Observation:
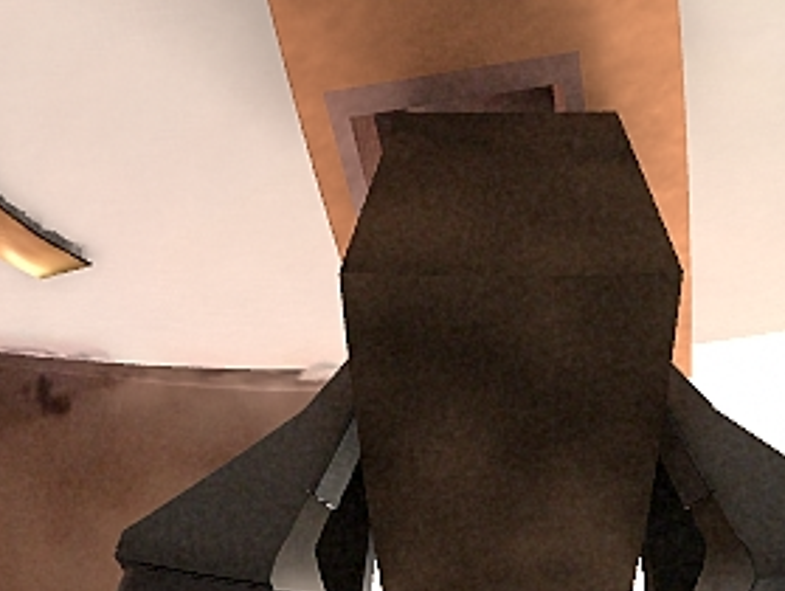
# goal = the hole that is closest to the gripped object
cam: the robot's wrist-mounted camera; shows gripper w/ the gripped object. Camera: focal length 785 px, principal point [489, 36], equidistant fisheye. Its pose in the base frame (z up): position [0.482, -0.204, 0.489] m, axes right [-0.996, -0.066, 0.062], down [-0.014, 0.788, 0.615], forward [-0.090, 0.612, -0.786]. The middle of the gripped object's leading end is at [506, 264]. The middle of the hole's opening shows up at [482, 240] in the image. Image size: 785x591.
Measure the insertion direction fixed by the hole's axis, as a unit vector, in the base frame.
[-0.02, 0.30, -0.95]

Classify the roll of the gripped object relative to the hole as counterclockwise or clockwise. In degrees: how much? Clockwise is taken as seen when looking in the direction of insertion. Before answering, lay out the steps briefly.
Across its leading end, its midline runs from [405, 263] to [608, 263]
Matched to the hole, that would run from [407, 276] to [607, 250]
So it's rolled about 9° clockwise
Final answer: clockwise, 9°

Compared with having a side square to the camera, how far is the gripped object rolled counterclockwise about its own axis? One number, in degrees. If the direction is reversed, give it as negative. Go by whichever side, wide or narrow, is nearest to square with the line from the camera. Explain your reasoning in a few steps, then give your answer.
Across its leading end, its midline runs from [405, 263] to [608, 263]
Square to the camera, that would run from [405, 264] to [608, 261]
So it's rolled about 1° clockwise
Final answer: -1

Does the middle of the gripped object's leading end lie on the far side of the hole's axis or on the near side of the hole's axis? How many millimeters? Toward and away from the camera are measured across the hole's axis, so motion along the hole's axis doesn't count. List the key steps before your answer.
Leading end at [506, 264], hole at [482, 240]
Gap along the axis ≈ 10.2 mm
Pushed straight in, it lands at [503, 240]
Its miss has a component of 2.5 px to the far side
Scale that way ≈ 3.15 px/mm
Offset = 2.5 / 3.15 = 0.8 mm
Final answer: far side, 0.8 mm

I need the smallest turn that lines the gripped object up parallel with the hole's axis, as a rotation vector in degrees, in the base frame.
[-6, -4, -1]

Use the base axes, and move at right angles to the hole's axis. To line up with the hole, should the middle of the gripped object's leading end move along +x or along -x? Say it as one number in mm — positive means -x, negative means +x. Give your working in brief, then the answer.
Move right ≈ -5.5 mm, along [-0.99, -0.13, -0.02]
Move to the far side ≈ -0.8 mm, along [-0.13, 0.94, 0.30]
x: -5.5 × -0.99 + -0.8 × -0.13 = 5.5 mm
Final answer: -5.5

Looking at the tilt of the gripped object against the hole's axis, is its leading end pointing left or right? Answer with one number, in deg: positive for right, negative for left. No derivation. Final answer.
3

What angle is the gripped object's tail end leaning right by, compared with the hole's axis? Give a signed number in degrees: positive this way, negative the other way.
-3

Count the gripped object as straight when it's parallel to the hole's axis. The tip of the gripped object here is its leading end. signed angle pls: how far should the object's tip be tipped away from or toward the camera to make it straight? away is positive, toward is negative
-7°

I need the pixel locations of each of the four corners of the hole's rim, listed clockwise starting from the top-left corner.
[349, 117], [562, 82], [592, 337], [416, 363]

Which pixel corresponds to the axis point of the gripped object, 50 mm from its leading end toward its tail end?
[508, 394]

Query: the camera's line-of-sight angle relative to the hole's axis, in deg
35°

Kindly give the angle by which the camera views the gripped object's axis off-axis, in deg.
31°

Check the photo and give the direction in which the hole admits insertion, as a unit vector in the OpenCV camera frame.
[-0.06, -0.35, 0.94]

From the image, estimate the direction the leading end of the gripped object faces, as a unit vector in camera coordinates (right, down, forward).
[0.01, -0.24, 0.97]

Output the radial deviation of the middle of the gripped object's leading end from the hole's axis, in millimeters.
5.6 mm

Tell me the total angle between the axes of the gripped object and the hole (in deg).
8°
